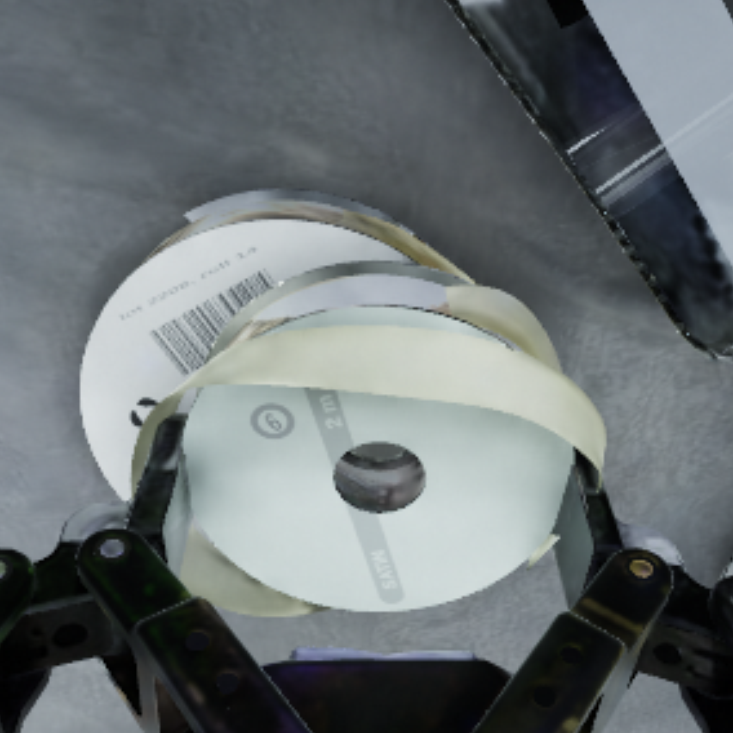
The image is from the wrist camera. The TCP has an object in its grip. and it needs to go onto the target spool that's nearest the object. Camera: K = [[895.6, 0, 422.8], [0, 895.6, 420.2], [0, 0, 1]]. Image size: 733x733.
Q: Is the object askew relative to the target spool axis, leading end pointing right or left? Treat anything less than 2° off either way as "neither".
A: Right
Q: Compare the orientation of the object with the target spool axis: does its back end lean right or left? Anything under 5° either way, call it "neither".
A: neither
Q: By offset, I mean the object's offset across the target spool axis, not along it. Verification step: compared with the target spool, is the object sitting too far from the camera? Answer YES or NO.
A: NO
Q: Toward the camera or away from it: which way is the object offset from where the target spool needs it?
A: Toward
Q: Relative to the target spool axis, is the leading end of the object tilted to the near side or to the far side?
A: Near side
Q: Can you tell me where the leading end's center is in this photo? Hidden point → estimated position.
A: [379, 424]
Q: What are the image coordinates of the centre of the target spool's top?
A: [292, 419]
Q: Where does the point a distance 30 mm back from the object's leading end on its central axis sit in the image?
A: [379, 510]
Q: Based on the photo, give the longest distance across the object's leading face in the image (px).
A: 362 px
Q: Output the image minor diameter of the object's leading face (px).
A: 292 px
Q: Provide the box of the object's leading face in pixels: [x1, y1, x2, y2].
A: [196, 260, 558, 553]
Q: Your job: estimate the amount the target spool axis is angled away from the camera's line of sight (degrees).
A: 32°
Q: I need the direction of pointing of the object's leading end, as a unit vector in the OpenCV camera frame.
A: [-0.04, -0.58, 0.81]
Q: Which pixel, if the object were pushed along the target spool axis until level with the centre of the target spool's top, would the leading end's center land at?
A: [376, 400]
